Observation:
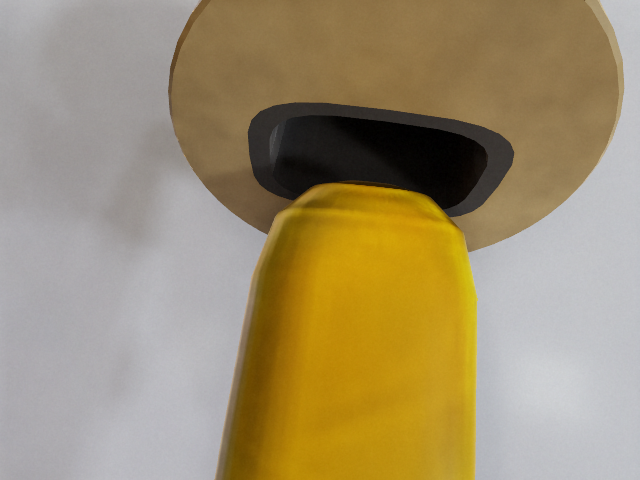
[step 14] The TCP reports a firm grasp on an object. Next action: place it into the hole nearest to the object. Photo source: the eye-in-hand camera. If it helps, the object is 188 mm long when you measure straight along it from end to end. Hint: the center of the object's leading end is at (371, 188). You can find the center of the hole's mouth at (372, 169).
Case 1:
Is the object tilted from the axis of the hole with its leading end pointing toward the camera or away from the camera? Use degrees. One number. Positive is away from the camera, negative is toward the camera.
-15
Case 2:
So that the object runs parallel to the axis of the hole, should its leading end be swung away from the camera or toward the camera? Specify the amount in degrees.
away, 15°
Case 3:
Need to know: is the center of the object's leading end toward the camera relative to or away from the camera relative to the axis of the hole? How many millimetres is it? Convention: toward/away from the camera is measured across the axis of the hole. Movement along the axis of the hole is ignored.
away, 0.3 mm
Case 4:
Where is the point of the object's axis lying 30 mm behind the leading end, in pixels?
(350, 416)
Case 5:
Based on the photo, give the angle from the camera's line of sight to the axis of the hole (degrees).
48°
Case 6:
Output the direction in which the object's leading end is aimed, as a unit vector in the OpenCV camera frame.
[0.12, -0.95, 0.28]
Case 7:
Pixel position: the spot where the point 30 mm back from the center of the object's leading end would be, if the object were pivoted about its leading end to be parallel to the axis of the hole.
(352, 418)
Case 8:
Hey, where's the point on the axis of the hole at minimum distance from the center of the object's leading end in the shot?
(370, 187)
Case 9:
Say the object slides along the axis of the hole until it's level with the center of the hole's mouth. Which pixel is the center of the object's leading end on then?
(372, 170)
